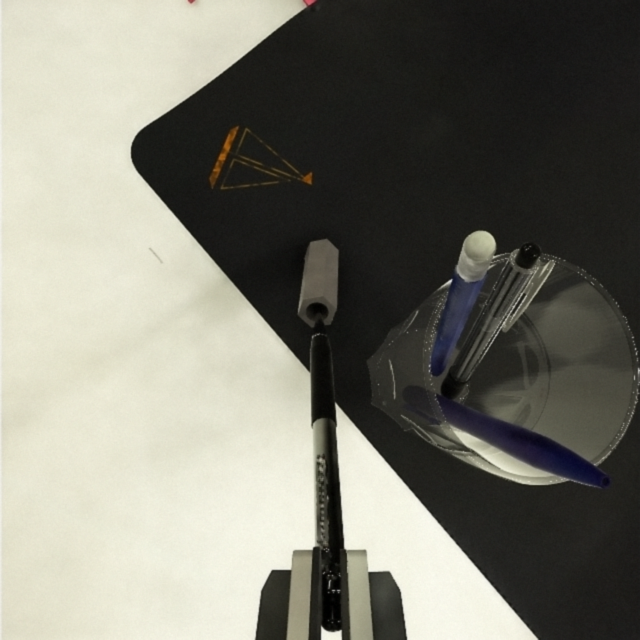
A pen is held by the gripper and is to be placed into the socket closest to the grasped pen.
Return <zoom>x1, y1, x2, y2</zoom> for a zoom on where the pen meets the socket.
<zoom>260, 270, 360, 370</zoom>
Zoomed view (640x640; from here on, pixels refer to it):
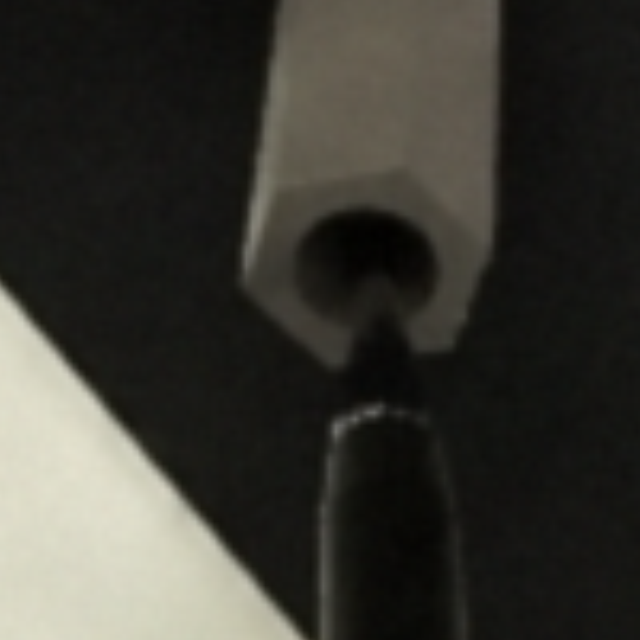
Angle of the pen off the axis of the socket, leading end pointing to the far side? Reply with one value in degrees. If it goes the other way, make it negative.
+1
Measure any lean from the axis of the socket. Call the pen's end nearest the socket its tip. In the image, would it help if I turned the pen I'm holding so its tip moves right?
Yes
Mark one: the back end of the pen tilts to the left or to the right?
right
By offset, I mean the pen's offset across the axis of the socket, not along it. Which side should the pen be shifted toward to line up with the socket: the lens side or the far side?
the far side
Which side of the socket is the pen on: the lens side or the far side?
the lens side
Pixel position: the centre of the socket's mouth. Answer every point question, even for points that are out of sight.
[365, 269]
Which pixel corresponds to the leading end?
[377, 283]
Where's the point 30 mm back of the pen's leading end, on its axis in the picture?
[389, 551]
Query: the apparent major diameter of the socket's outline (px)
148 px
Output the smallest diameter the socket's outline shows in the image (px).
122 px
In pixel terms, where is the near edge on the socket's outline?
[370, 207]
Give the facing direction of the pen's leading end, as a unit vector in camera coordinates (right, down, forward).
[-0.03, -0.56, 0.83]
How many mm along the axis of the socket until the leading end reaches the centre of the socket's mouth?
4.8 mm
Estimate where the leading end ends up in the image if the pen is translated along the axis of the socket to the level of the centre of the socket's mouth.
[380, 245]
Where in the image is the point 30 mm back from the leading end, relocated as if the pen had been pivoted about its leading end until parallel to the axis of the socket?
[356, 554]
